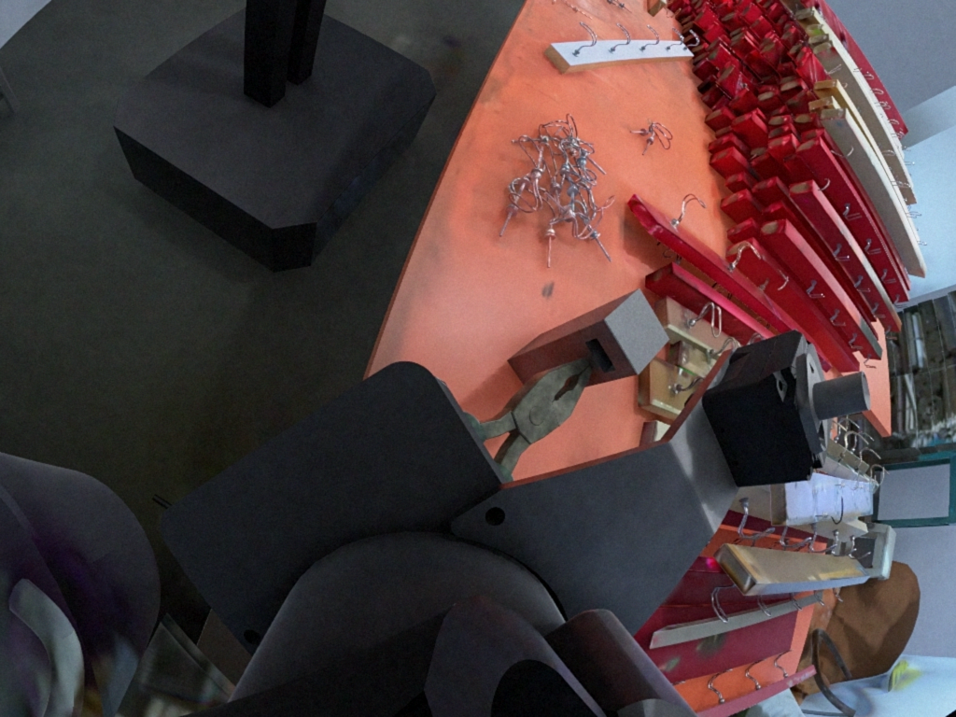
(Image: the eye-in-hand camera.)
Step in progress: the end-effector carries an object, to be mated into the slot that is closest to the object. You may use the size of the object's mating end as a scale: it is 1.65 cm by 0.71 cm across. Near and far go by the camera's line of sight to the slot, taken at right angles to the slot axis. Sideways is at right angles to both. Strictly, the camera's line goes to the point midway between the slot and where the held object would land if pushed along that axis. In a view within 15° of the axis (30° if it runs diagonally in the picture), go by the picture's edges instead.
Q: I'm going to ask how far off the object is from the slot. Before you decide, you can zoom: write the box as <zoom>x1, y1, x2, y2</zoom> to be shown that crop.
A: <zoom>500, 270, 640, 410</zoom>
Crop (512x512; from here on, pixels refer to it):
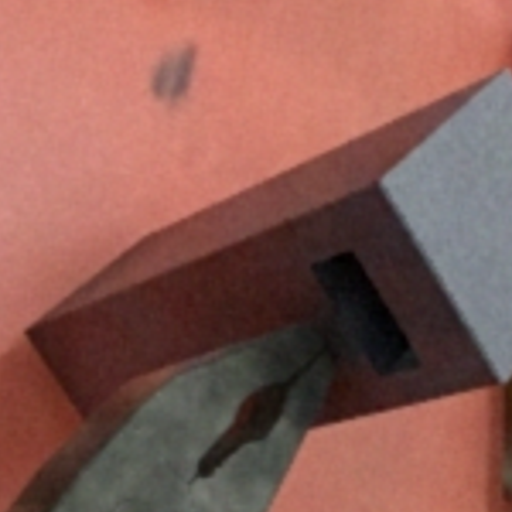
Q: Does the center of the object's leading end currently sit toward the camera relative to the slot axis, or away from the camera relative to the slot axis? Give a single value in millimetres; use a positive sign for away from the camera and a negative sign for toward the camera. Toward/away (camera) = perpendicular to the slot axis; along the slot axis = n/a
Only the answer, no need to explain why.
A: +12.5
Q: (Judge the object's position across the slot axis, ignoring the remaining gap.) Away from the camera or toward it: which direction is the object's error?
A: Away from the camera.
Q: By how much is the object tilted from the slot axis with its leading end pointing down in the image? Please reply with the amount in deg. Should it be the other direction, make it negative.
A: +0.5
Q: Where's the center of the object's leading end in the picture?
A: [314, 347]
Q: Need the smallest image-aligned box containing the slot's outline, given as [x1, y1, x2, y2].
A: [308, 249, 424, 378]
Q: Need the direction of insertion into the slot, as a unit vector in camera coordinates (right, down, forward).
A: [0.72, -0.53, 0.45]
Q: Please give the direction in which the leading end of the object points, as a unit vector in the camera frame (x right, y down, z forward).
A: [0.72, -0.52, 0.45]
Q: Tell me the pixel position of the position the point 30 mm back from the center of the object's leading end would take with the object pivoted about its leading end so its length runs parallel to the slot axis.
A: [180, 471]
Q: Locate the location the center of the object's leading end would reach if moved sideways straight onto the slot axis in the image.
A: [363, 318]
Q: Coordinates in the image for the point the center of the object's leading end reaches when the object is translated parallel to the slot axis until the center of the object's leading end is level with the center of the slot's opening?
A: [317, 345]
